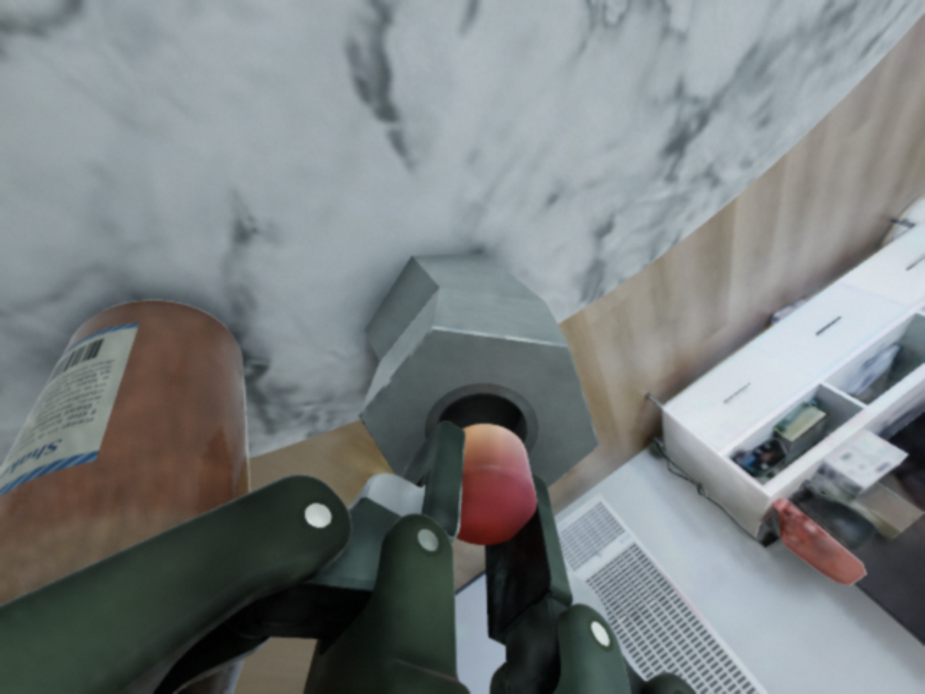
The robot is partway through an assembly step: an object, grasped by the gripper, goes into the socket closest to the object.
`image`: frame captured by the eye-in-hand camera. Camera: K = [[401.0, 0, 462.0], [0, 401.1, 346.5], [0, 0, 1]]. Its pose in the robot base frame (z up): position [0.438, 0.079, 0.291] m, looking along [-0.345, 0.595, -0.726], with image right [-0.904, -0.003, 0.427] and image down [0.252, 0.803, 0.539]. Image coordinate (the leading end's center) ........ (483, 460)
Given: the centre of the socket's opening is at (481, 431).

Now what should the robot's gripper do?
Tilt the object's back end 5 degrees away from the camera, pivoting on its leading end. Then slide it straight in.
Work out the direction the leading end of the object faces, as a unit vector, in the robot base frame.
[-0.42, 0.27, -0.87]
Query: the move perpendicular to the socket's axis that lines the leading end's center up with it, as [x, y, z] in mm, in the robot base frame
[0.0, -0.7, -0.1]
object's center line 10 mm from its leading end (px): (484, 484)
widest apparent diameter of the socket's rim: 91 px
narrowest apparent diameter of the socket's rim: 73 px
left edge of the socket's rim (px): (436, 434)
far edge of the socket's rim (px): (483, 466)
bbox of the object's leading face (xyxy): [439, 423, 526, 495]
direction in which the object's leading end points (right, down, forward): [0.01, -0.35, 0.93]
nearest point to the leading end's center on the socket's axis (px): (483, 458)
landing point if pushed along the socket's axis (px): (481, 433)
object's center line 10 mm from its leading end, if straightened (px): (485, 487)
